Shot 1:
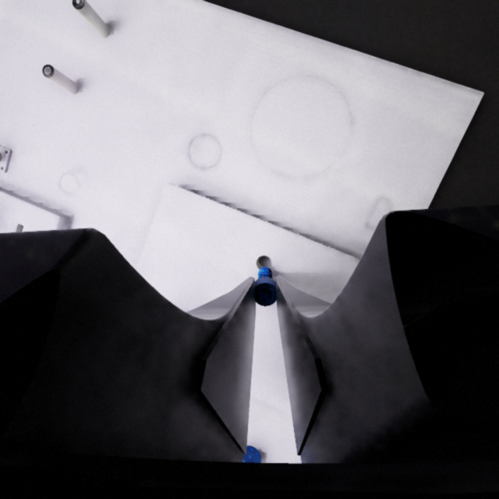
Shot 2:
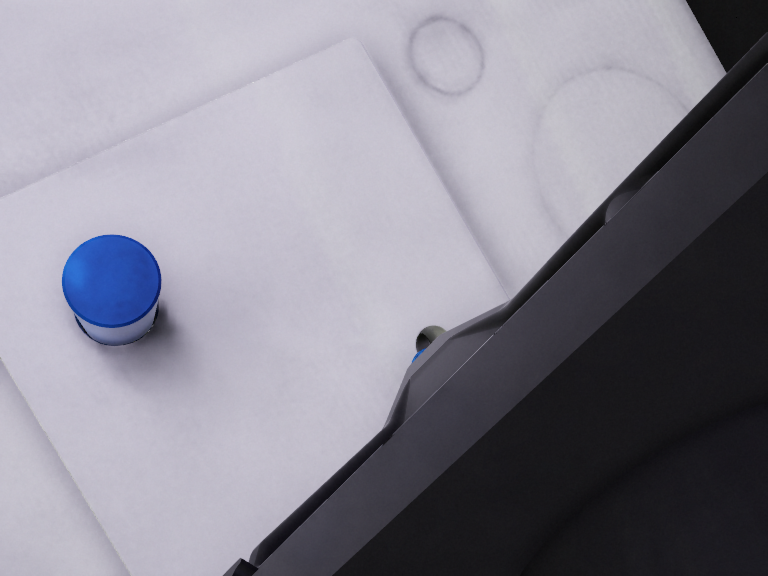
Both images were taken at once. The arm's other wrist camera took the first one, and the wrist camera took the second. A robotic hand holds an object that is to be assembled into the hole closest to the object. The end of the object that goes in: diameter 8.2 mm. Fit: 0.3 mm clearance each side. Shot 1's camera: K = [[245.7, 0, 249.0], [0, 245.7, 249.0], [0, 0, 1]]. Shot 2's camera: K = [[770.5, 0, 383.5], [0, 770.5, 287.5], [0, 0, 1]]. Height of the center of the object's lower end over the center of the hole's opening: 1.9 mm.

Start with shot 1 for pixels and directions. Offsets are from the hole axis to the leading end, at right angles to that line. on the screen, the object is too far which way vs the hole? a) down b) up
a
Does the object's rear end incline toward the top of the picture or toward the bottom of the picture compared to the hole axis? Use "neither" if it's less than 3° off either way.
Down
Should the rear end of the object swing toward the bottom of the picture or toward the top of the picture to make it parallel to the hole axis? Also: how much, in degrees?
Up, 12°
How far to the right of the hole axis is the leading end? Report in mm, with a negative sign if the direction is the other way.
1
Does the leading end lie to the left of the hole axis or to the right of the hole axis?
Right
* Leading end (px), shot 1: (265, 272)
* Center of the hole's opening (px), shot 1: (264, 263)
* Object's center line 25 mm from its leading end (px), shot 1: (265, 291)
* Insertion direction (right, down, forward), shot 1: [0.12, -0.09, 0.99]
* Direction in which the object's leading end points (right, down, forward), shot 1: [0.06, -0.29, 0.96]
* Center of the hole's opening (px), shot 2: (434, 344)
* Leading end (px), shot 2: (427, 364)
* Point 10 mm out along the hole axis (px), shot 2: (450, 341)
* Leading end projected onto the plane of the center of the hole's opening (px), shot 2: (424, 365)
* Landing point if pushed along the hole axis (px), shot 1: (265, 272)
